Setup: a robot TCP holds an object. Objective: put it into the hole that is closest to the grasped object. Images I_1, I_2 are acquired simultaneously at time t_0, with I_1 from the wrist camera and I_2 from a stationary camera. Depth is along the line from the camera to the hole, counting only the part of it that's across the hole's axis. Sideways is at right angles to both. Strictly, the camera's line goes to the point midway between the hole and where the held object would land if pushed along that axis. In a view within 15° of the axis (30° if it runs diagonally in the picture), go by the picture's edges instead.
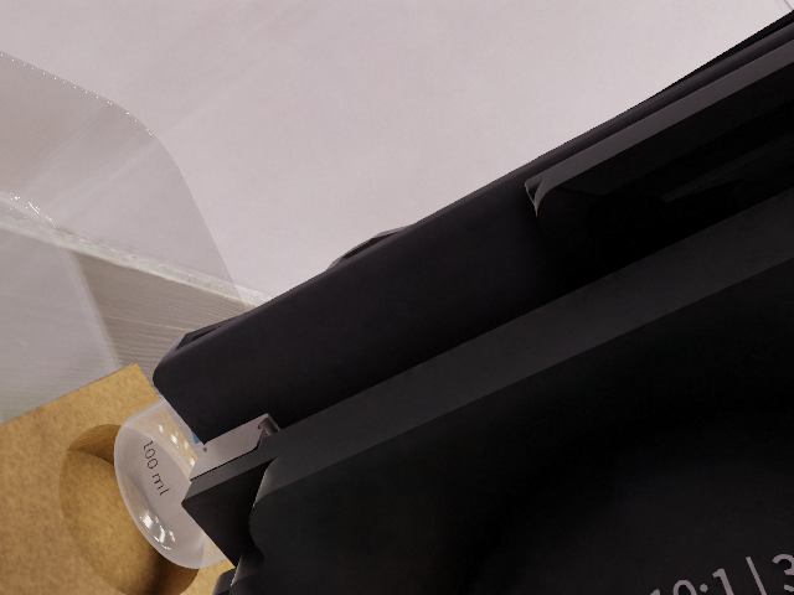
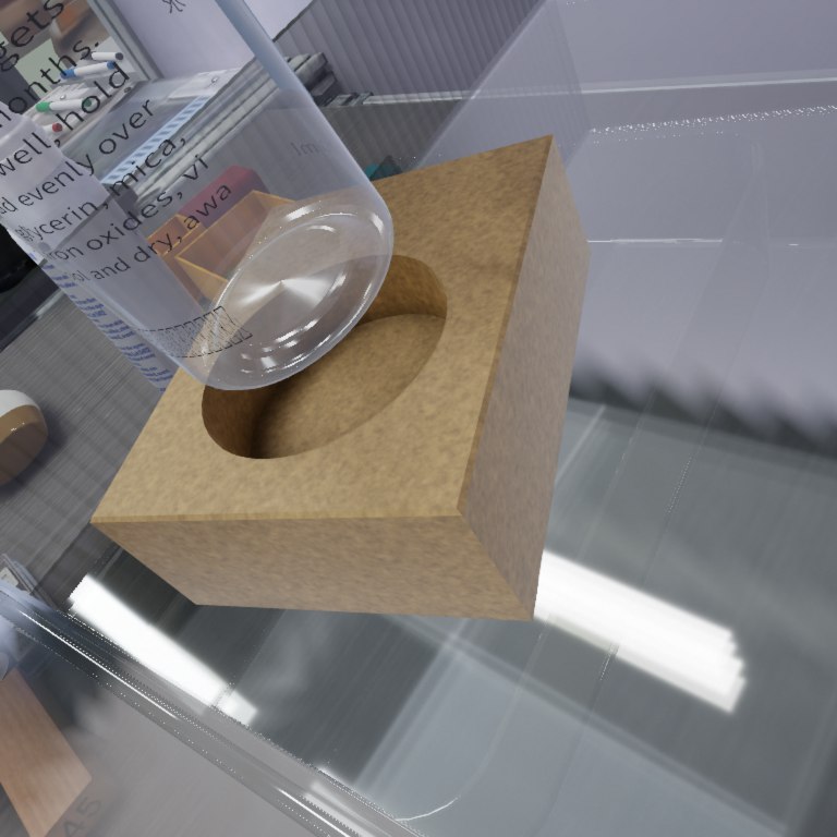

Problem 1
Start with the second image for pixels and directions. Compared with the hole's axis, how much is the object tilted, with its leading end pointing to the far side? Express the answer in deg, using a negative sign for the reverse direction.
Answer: 4

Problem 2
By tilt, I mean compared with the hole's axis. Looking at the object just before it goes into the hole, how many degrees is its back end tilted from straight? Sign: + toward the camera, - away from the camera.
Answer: +4°

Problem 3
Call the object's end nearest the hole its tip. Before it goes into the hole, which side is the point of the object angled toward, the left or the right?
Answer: It's angled toward the right.

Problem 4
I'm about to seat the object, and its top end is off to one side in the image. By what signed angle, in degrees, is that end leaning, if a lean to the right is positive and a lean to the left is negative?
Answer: -7°

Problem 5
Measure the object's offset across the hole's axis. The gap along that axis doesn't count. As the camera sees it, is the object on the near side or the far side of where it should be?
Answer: the far side

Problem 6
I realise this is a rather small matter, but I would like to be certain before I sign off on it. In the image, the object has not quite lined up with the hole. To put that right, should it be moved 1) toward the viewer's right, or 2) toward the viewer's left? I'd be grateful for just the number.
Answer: 2

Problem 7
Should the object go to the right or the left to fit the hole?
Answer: It should go to the left.

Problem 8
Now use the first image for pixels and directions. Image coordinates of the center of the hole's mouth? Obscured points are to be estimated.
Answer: (137, 508)

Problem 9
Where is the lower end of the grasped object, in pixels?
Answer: (165, 492)

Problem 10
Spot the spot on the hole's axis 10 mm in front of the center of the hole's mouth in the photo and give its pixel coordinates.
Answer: (170, 489)

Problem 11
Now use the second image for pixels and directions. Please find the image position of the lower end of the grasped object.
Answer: (291, 291)

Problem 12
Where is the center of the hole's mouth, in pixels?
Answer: (319, 347)

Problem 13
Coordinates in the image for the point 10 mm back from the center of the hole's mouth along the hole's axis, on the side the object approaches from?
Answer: (286, 299)

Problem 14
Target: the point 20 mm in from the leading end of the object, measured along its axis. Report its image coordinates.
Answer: (198, 193)

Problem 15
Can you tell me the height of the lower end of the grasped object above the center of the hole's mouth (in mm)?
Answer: 10

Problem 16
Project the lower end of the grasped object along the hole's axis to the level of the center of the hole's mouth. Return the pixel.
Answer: (323, 338)

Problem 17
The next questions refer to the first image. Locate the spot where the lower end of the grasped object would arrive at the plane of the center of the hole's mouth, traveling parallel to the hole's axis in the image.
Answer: (133, 511)
